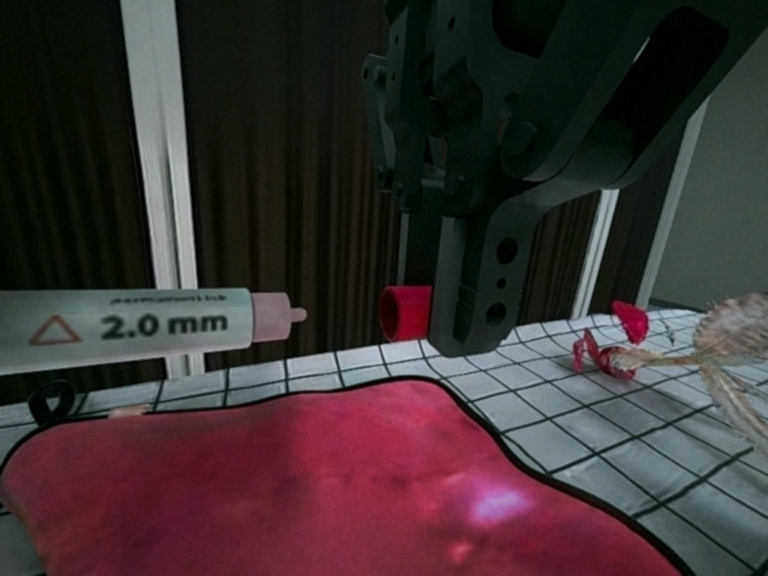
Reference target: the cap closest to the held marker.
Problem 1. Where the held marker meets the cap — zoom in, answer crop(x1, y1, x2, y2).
crop(90, 100, 500, 510)
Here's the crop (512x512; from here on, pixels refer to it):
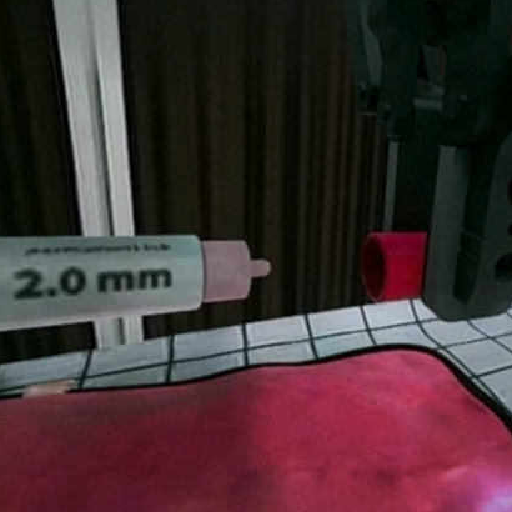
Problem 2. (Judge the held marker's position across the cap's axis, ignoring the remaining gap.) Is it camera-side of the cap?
No.
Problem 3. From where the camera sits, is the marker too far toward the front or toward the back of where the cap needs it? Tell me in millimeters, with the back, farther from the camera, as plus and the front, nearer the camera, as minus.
+5.4 mm
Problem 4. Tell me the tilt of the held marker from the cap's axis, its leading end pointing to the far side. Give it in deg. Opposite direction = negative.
11.7
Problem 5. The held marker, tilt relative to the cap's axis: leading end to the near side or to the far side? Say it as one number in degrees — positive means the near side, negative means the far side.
-11.7
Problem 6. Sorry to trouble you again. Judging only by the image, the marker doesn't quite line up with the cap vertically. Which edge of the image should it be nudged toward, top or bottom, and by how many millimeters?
Bottom, 1.9 mm
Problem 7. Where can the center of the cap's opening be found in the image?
x=373, y=268
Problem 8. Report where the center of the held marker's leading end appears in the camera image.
x=270, y=267
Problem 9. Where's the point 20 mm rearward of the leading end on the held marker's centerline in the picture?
x=171, y=273
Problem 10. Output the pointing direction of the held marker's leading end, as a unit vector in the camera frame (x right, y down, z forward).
[0.84, -0.01, 0.54]
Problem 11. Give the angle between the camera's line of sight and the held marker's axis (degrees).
71.6°
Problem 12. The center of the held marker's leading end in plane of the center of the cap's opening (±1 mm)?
no
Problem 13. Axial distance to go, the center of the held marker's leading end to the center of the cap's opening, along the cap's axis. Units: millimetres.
23.0 mm
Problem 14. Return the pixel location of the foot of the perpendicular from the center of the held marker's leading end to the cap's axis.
x=273, y=275
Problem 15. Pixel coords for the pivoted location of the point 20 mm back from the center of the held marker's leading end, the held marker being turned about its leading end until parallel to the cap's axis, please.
x=171, y=274
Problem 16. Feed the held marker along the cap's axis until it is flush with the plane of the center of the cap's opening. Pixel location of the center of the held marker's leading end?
x=364, y=260
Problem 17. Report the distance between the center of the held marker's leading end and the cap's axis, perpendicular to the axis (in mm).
5.8 mm
